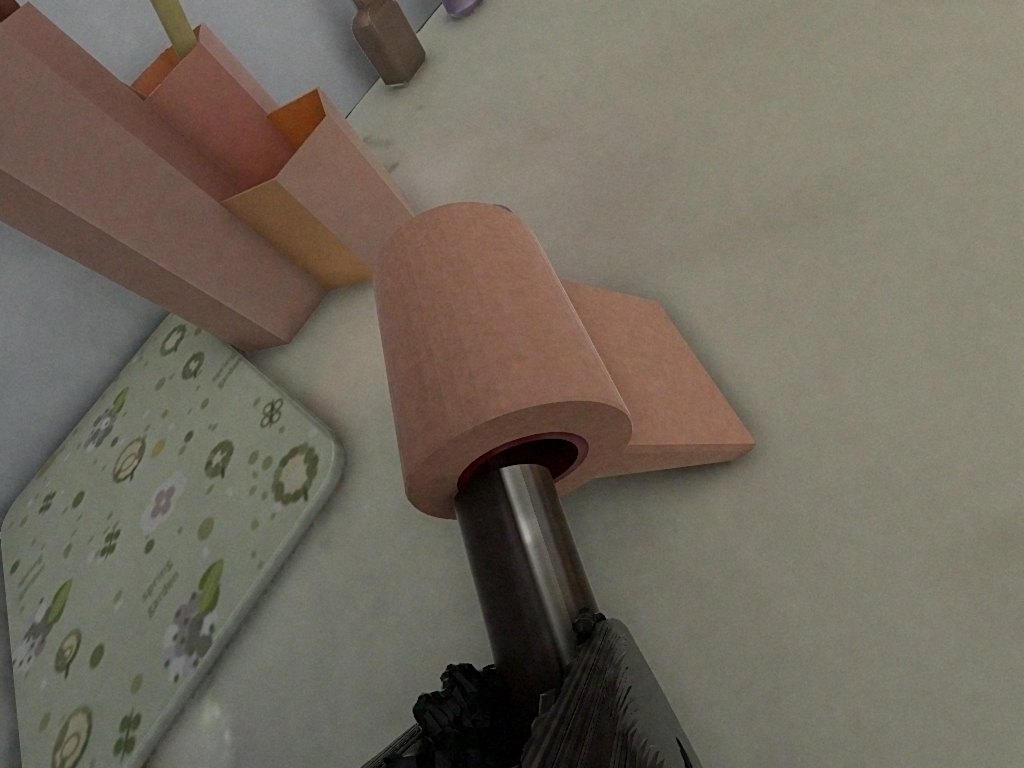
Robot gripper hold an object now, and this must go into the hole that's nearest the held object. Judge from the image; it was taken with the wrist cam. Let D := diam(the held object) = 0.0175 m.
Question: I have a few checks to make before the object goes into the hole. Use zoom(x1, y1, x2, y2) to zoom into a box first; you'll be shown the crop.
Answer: zoom(270, 270, 700, 700)
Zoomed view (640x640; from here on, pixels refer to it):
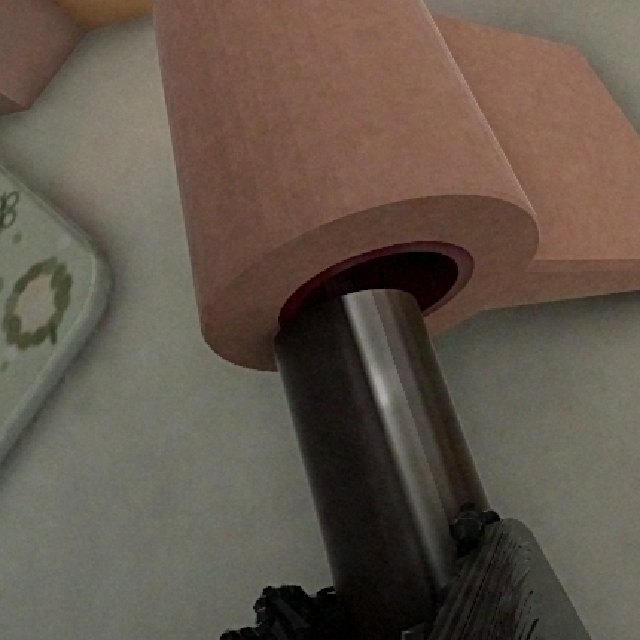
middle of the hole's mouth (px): [378, 297]
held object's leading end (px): [346, 327]
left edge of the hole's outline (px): [296, 324]
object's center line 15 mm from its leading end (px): [387, 459]
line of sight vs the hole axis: 66.7 deg
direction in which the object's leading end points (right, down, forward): [-0.29, -0.77, 0.57]
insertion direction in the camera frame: [-0.28, -0.78, 0.56]
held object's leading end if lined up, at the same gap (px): [379, 299]
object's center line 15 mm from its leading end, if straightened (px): [385, 460]
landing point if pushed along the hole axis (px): [345, 325]

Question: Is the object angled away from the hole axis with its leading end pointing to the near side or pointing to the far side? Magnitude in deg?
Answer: 0.4 deg to the far side

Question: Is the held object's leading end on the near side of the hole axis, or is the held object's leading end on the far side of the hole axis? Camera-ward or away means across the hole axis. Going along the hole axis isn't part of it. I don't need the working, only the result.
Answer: far side
